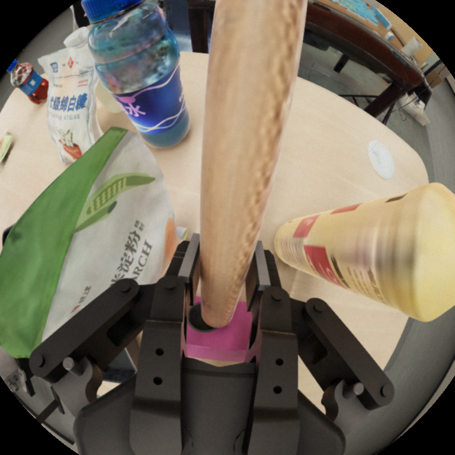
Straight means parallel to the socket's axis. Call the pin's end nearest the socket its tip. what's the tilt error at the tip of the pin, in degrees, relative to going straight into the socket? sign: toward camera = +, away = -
-10°
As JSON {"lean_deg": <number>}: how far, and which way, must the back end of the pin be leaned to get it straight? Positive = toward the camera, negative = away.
{"lean_deg": -10}
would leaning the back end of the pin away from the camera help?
yes
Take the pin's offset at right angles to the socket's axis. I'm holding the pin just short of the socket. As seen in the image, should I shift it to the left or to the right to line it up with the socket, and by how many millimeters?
To the left, 11 mm
